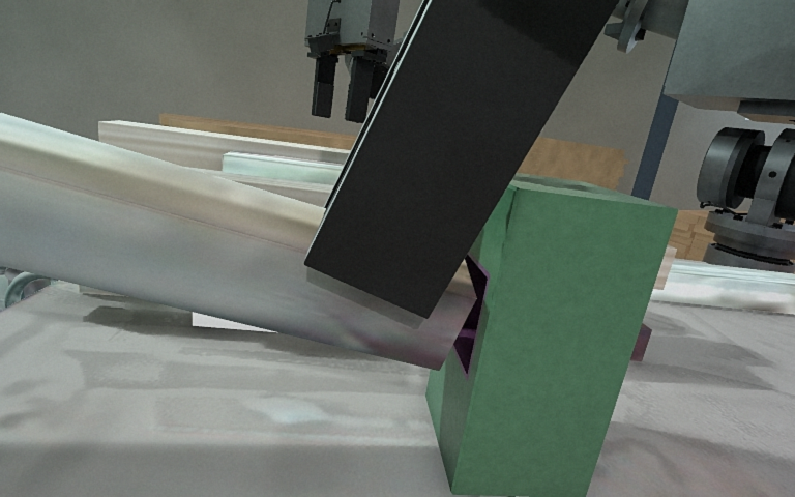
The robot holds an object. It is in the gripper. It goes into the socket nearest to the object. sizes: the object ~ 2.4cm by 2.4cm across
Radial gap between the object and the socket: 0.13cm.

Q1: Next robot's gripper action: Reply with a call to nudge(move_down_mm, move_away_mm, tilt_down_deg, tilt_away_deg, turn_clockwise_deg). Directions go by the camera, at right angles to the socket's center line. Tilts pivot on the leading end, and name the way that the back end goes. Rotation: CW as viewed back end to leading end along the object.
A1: nudge(-0.7, 3.4, 9, 4, -13)
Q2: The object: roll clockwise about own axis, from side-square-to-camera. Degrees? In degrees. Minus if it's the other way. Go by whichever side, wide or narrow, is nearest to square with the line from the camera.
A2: 33
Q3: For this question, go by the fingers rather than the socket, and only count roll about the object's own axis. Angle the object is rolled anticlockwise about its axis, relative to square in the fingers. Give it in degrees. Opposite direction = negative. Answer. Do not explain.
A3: -11
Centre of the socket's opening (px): x=463, y=305
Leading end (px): x=451, y=307
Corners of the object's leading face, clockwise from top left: x=461, y=248, x=477, y=298, x=439, y=371, x=431, y=314
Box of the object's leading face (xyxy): [431, 248, 477, 371]
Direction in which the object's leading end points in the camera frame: [0.95, 0.27, 0.18]
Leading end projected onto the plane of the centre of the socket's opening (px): x=467, y=308
